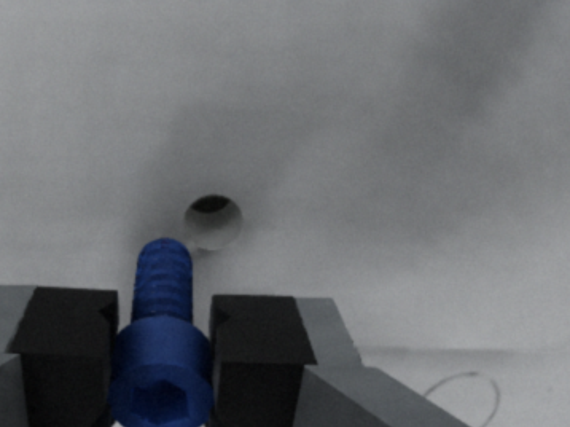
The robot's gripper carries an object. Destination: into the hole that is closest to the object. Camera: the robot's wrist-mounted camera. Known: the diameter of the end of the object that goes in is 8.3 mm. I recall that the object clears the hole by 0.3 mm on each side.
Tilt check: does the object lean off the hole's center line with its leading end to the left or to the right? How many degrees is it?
right, 2 degrees

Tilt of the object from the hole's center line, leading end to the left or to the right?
right

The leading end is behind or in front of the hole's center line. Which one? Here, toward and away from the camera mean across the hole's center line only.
behind

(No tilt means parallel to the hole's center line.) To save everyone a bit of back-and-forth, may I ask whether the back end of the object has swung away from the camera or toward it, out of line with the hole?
Away
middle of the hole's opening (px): (213, 223)
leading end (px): (165, 261)
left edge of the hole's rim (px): (183, 225)
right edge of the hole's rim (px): (242, 221)
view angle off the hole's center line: 25 degrees
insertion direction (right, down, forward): [-0.03, -0.55, 0.84]
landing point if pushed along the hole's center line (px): (165, 250)
